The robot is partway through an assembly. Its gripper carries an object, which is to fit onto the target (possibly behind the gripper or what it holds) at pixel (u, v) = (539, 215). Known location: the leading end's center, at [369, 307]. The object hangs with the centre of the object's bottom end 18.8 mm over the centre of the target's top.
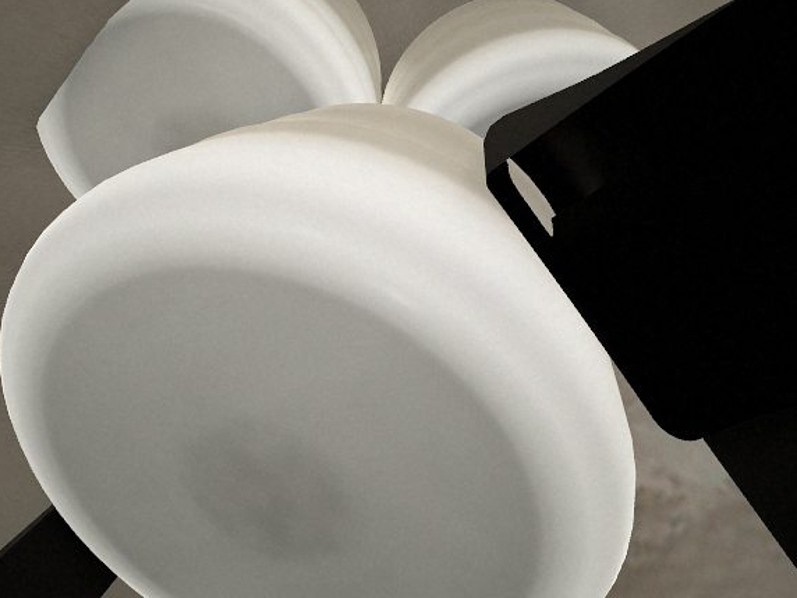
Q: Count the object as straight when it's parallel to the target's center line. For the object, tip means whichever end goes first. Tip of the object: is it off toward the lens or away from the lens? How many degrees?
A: Away from the lens, 17°

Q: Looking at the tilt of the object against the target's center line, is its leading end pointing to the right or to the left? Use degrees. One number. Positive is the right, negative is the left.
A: 8
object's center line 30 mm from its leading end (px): [275, 485]
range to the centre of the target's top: 8.0 cm
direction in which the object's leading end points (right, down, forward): [0.24, -0.39, 0.89]
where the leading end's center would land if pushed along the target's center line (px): [372, 231]
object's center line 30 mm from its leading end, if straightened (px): [360, 546]
